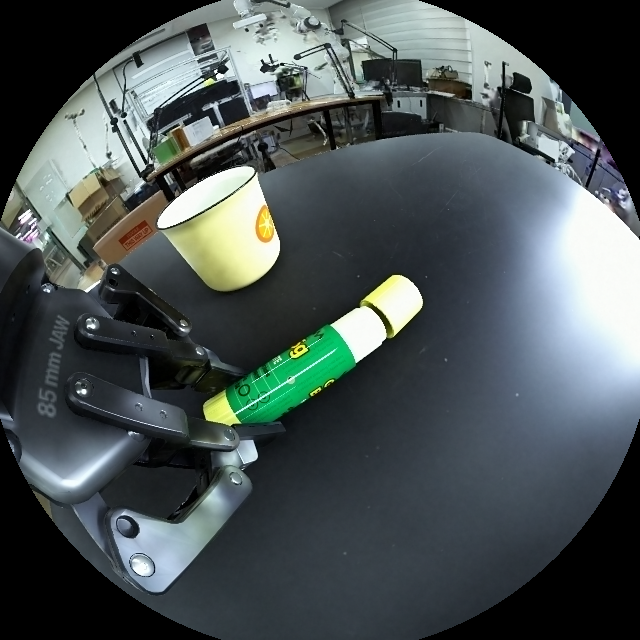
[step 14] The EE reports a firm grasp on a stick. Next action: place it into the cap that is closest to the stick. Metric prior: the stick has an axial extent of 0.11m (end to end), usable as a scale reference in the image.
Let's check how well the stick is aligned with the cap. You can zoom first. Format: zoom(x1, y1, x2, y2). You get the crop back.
zoom(200, 220, 440, 460)
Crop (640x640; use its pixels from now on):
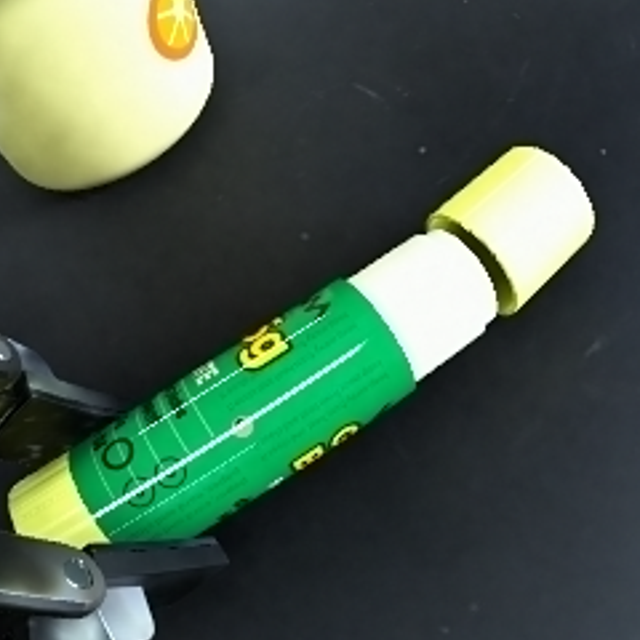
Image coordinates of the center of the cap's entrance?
(469, 266)
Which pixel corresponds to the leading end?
(462, 274)
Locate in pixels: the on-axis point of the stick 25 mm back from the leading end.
(375, 335)
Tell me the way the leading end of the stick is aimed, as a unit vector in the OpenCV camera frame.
[0.82, -0.52, 0.22]
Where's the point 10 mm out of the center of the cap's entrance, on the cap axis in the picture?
(440, 292)
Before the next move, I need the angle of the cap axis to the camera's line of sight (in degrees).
67
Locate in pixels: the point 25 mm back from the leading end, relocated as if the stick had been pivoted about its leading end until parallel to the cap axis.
(382, 344)
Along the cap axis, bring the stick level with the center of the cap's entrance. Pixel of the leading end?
(473, 265)
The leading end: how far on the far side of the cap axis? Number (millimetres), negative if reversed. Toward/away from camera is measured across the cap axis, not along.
-1.9
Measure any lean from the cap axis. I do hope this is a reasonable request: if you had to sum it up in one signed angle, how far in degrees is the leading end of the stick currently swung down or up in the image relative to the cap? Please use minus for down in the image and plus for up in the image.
-6°
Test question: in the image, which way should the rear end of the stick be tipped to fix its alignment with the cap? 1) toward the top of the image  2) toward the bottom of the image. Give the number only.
2
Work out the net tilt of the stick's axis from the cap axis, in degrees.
6
